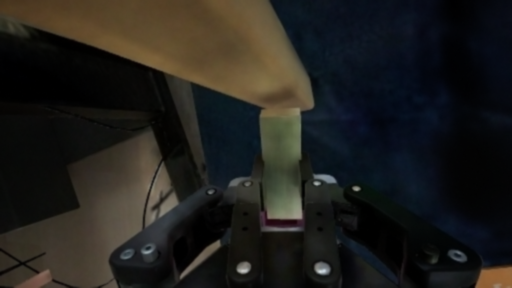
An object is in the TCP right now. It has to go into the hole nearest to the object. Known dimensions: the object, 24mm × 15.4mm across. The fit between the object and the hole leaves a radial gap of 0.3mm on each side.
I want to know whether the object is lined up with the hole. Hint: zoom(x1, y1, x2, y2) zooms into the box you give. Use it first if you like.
zoom(180, 70, 370, 260)
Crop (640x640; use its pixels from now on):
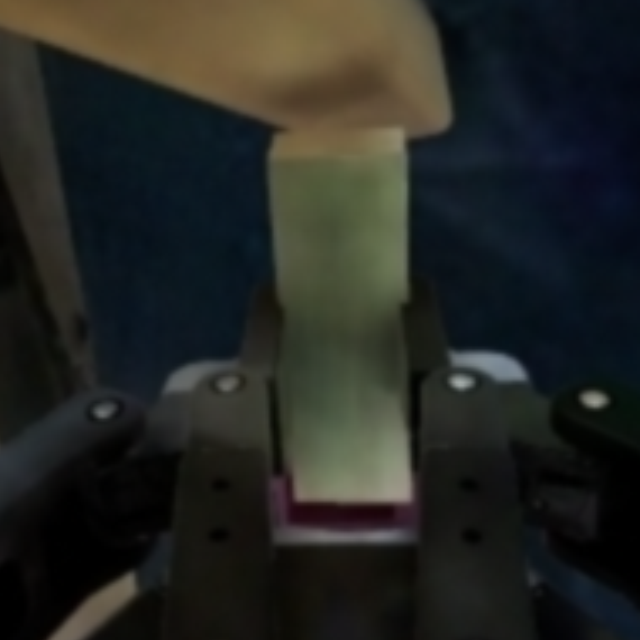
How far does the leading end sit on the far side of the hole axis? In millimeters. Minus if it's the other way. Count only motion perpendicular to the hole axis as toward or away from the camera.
-2.8
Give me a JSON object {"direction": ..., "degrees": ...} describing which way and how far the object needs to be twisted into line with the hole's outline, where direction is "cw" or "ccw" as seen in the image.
{"direction": "ccw", "degrees": 5.4}
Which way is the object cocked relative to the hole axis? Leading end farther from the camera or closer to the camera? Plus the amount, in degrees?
Closer, 0.5 deg
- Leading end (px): [353, 479]
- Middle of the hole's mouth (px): [341, 497]
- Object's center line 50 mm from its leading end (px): [343, 269]
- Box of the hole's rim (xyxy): [285, 470, 402, 525]
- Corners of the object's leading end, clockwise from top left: [300, 457], [409, 457], [411, 504], [294, 502]
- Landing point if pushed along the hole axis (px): [354, 505]
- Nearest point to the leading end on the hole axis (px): [339, 471]
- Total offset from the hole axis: 4.0 mm
